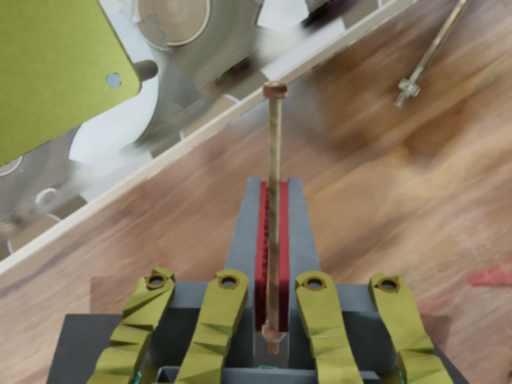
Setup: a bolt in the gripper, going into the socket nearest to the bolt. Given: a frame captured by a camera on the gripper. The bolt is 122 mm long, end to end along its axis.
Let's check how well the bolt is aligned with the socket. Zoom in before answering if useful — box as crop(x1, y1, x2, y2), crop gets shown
crop(170, 204, 350, 384)
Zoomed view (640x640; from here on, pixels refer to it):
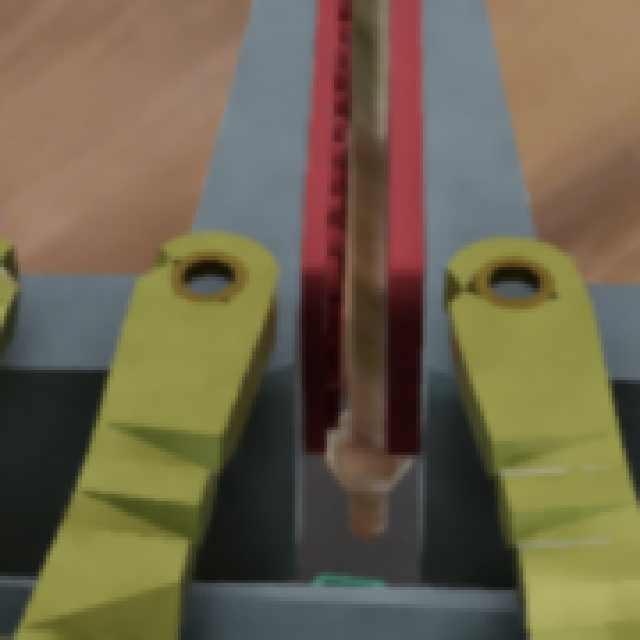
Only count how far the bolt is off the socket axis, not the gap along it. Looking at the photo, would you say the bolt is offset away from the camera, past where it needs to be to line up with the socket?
No
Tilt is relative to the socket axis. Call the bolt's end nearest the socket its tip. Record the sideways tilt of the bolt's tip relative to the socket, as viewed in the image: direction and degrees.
Right, 5.6°
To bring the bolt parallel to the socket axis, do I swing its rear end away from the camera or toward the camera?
Away
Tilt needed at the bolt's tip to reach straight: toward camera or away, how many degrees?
Toward, 12.4°
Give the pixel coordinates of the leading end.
(368, 525)
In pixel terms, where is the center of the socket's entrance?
(351, 610)
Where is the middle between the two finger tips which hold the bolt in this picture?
(371, 13)
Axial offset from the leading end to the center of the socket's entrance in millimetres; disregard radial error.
15.5 mm
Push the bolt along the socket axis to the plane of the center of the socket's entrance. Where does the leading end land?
(353, 633)
